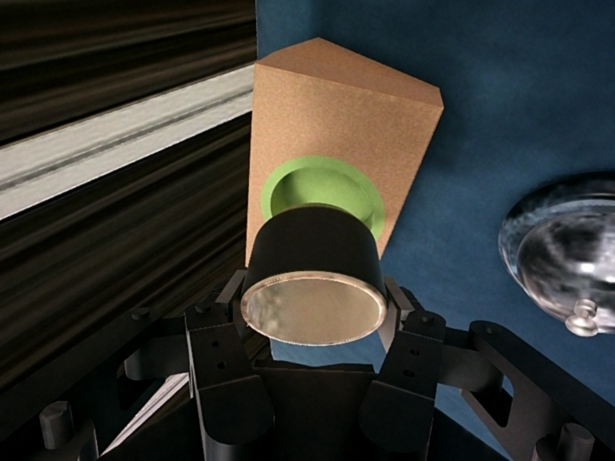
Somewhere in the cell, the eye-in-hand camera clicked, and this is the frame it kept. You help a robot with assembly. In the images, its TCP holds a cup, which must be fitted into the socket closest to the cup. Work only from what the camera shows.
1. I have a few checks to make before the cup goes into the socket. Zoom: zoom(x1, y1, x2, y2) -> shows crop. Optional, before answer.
zoom(220, 90, 500, 370)
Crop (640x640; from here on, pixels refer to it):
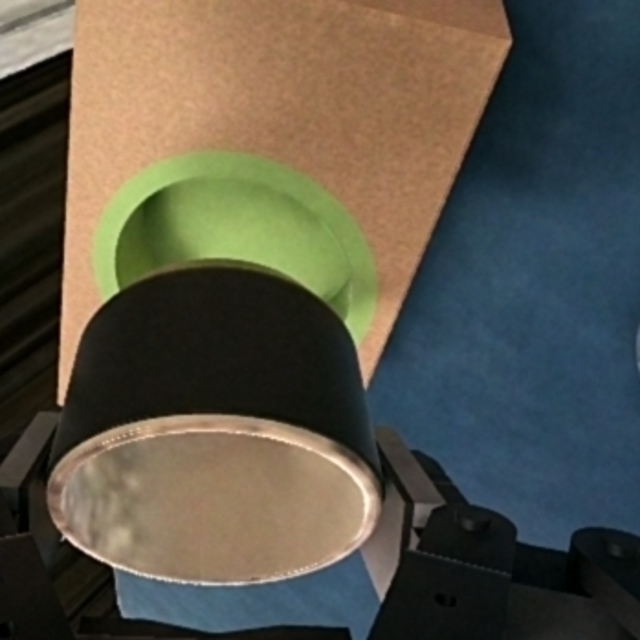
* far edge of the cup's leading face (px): [190, 403]
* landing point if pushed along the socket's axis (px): [246, 258]
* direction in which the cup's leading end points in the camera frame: [0.03, -0.74, 0.67]
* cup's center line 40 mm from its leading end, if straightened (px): [165, 481]
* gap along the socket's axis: 32 mm

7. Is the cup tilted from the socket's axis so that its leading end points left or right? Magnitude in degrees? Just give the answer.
left, 14°

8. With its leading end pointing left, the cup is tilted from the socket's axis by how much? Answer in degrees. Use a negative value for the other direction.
14

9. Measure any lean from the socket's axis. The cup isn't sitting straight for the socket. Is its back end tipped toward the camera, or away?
Away
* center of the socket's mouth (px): [229, 285]
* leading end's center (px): [217, 338]

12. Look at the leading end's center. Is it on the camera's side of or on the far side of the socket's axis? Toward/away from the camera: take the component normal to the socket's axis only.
camera's side

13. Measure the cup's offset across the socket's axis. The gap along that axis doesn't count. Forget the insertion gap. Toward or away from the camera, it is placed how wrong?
Too much toward the camera
